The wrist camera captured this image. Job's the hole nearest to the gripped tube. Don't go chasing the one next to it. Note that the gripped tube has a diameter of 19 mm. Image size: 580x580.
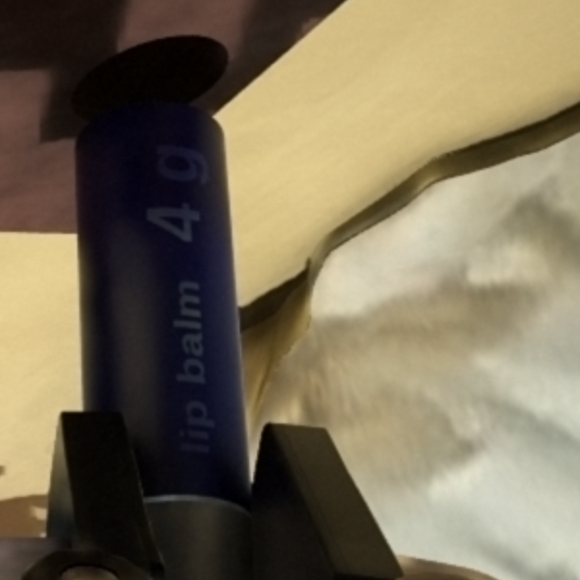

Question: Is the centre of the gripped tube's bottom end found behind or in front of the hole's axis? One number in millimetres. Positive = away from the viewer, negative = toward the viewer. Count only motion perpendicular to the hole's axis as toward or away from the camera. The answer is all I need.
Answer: 6

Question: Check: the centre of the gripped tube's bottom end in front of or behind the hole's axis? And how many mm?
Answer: 6 mm behind

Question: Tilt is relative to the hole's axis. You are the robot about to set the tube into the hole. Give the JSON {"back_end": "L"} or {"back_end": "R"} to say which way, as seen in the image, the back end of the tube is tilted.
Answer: {"back_end": "L"}

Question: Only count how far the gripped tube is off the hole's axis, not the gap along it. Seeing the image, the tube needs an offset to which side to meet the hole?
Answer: The right

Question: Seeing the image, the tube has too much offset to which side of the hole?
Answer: The left

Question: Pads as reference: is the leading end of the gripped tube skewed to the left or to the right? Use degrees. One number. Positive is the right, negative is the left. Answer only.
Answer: -2

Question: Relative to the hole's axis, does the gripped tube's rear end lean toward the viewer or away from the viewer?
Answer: toward

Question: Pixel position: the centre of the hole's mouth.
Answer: (149, 82)

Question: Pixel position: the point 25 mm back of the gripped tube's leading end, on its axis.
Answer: (158, 317)

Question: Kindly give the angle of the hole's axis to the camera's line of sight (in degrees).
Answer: 63

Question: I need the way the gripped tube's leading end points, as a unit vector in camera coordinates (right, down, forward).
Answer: [0.01, -0.92, 0.38]

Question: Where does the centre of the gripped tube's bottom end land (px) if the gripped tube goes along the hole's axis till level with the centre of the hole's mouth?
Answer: (138, 109)

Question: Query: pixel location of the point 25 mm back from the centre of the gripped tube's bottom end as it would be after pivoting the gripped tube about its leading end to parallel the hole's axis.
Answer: (203, 322)
